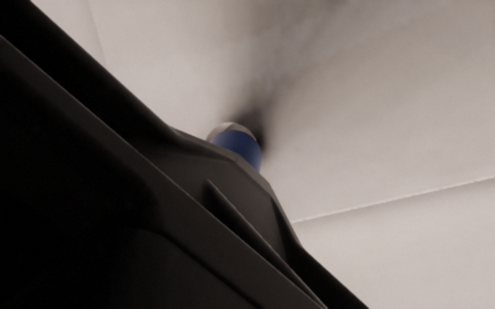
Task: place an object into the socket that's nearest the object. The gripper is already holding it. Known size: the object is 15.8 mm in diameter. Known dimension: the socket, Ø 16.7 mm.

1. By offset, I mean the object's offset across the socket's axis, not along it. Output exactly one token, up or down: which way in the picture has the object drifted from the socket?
down
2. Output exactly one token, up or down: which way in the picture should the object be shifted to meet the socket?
up
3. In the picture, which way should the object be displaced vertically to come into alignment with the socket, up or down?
Up
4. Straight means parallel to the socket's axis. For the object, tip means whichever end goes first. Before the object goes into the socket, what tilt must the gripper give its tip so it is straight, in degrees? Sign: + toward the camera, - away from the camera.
+6°
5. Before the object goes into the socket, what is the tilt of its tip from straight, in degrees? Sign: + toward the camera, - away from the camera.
-6°
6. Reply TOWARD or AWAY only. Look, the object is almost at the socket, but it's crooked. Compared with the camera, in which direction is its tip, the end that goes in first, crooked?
AWAY
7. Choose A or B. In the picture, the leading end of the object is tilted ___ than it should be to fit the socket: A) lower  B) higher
B
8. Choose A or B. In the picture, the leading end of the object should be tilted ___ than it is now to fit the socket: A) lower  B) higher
A
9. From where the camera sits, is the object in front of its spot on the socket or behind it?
in front
